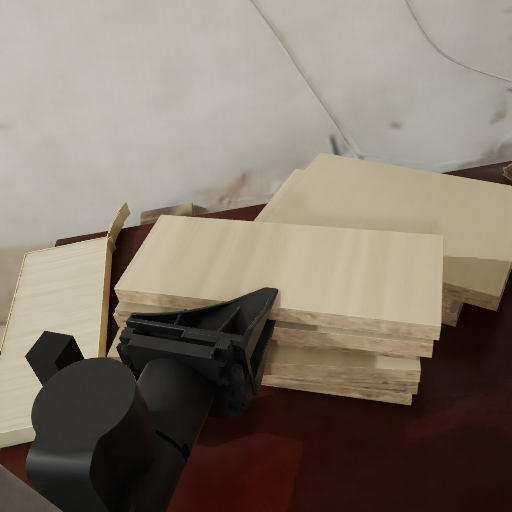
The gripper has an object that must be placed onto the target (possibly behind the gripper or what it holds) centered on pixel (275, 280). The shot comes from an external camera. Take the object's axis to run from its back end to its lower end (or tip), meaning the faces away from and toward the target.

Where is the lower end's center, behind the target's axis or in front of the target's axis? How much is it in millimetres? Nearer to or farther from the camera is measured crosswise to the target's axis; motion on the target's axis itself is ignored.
2.4 mm behind
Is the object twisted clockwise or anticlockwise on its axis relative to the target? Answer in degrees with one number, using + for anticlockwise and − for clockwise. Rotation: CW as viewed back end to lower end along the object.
-1
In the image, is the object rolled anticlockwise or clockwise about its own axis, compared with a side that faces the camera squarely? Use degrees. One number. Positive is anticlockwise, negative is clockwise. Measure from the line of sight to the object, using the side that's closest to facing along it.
-18
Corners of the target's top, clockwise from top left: (159,234), (436,252), (434,344), (113,310)
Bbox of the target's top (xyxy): [113, 234, 436, 344]
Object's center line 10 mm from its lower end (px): (279,267)
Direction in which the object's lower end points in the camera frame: [0.12, 0.75, 0.65]
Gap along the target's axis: 3.9 mm
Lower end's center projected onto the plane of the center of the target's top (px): (281,278)
